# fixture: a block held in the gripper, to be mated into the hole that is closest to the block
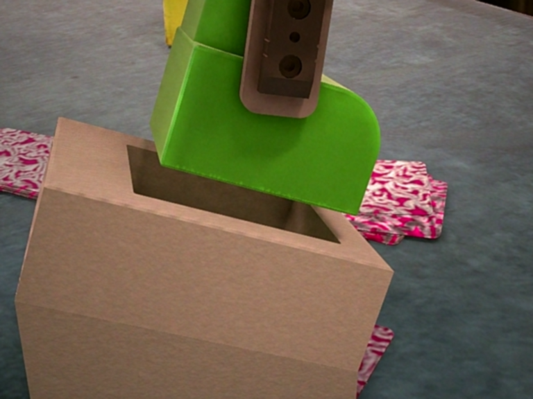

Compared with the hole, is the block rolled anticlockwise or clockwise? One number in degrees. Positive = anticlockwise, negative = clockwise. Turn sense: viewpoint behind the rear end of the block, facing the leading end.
0
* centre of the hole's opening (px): [226, 190]
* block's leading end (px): [245, 167]
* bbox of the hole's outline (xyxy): [126, 144, 342, 244]
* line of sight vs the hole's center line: 77 deg
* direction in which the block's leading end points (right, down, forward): [-0.30, 0.93, 0.22]
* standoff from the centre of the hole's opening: 0.009 m
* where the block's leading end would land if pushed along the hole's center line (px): [237, 193]
